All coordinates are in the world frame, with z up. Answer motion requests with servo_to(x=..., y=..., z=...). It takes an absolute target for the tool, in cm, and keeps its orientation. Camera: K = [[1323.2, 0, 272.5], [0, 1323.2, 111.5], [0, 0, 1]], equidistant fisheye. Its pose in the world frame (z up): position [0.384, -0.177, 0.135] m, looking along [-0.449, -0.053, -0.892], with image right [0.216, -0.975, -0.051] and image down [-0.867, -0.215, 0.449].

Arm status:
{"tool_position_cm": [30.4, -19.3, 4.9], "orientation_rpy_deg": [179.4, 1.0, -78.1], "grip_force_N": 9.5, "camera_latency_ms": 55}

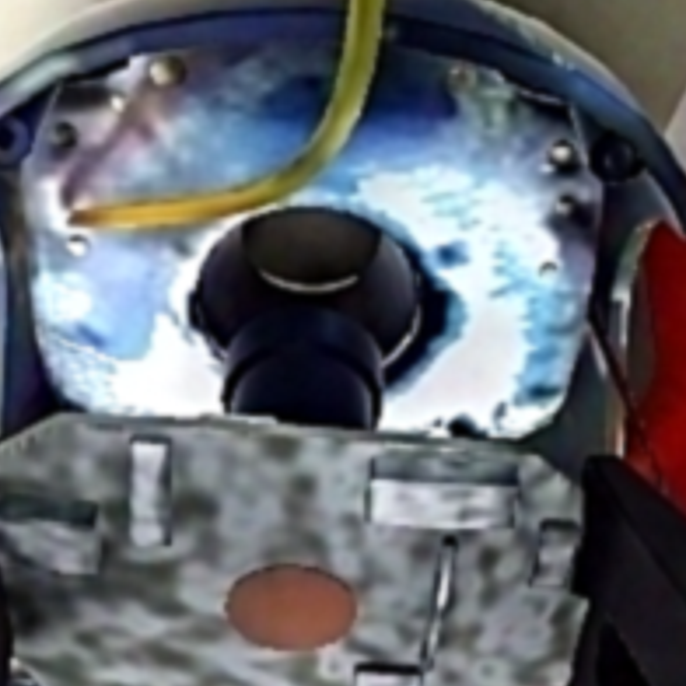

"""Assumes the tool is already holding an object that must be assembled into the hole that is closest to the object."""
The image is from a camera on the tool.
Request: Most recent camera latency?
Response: 55 ms
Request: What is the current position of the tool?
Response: [30.4, -19.3, 4.9]
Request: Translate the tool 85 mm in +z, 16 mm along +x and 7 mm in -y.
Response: servo_to(x=32.0, y=-20.0, z=13.4)
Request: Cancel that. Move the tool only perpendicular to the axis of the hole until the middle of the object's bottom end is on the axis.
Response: servo_to(x=30.7, y=-19.2, z=4.9)
